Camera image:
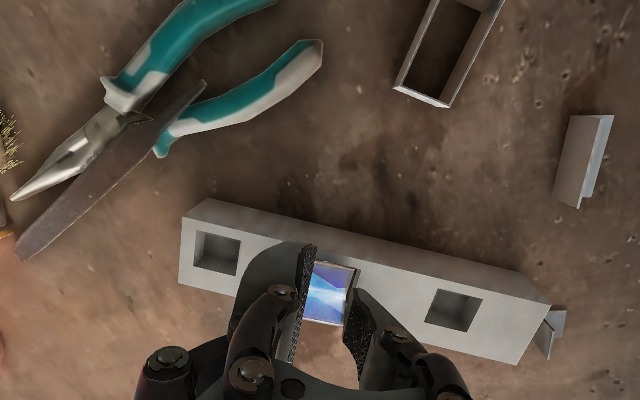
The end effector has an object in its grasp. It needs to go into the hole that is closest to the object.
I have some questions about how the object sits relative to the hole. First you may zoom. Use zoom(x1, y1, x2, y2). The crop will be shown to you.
zoom(260, 210, 370, 320)
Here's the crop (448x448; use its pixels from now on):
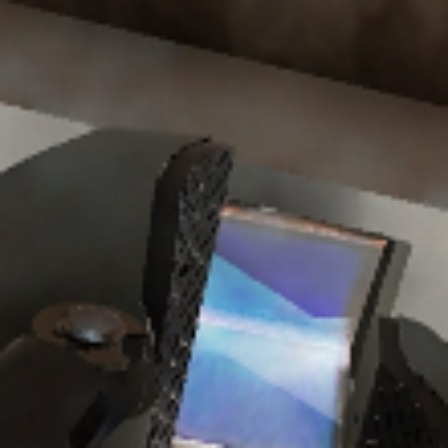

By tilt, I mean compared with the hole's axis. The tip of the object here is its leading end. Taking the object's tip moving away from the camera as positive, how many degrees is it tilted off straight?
-10°

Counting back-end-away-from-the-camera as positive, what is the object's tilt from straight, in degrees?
10 degrees

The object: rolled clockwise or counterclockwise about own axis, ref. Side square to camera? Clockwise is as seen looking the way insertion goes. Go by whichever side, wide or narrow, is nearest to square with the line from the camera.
Clockwise

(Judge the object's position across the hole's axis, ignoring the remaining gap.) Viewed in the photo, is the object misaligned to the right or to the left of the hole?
Left

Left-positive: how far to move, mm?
-2.8 mm

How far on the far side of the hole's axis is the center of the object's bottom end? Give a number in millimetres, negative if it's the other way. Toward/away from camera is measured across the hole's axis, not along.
-7.5

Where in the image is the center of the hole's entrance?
(301, 293)

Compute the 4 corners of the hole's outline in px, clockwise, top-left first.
(229, 198), (413, 243), (369, 384), (194, 342)

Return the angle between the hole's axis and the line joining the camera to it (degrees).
34

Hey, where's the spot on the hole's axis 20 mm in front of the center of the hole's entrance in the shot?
(293, 396)

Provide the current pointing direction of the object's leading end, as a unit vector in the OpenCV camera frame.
[0.08, -0.48, 0.87]

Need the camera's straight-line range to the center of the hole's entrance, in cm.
16.3 cm

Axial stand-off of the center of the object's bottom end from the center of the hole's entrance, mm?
8.1 mm

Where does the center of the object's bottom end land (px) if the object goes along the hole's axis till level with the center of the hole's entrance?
(284, 241)
